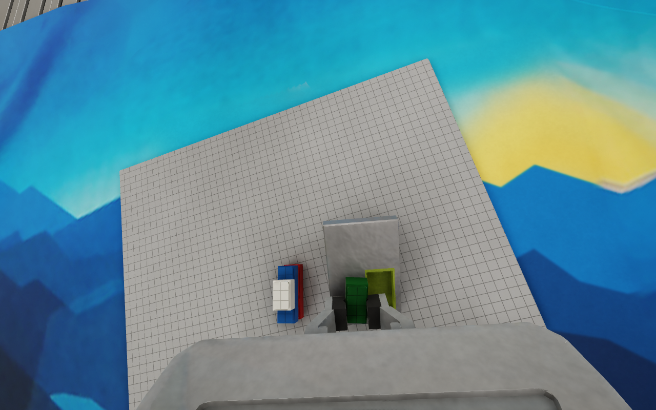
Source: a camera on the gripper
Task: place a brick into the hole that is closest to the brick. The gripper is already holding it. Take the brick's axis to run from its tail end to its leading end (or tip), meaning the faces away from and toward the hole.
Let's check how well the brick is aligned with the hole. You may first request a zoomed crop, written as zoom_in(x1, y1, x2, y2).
zoom_in(290, 210, 430, 350)
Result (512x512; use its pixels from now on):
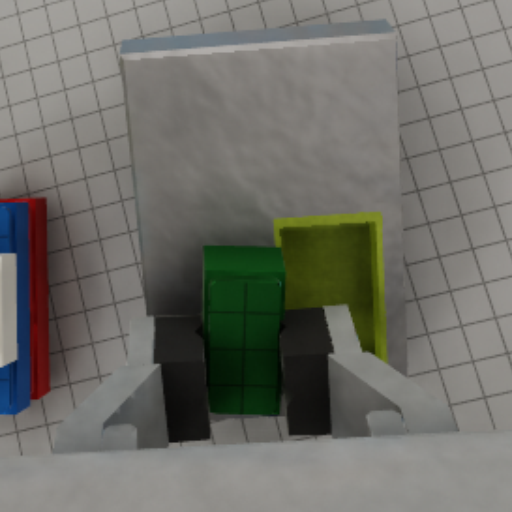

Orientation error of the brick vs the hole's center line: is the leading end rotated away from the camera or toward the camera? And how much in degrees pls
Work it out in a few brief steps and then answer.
If it were straight, the brick would be seen about 33° from end-on
It's seen about 32° from end-on
Its tail end leans 33 - 32 = 1° toward the camera, so its leading end points away from the camera
=> away, 1 degree

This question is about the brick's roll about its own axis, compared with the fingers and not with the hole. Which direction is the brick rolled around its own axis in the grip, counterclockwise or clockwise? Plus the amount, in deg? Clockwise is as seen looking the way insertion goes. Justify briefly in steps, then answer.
Across its leading end, its midline runs from [201, 315] to [278, 316]
Square in the fingers, that would run from [201, 318] to [278, 313]
So it's rolled about 6° clockwise
=> clockwise, 6 degrees

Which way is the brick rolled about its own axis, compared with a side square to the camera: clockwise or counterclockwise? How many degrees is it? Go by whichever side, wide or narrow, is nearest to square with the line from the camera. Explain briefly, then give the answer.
Across its leading end, its midline runs from [201, 315] to [278, 316]
Square to the camera, that would run from [201, 319] to [278, 312]
So it's rolled about 7° clockwise
=> clockwise, 7 degrees

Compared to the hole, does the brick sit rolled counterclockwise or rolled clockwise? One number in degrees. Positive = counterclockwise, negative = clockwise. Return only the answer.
-6

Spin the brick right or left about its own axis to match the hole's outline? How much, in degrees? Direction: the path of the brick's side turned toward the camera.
left, 6 degrees
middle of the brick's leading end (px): [240, 315]
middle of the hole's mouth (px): [331, 302]
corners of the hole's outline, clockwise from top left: [279, 228], [375, 221], [382, 374], [289, 380]
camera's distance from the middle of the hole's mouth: 21.1 cm
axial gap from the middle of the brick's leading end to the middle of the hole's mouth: 1.5 mm
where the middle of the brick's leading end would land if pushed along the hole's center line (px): [239, 311]
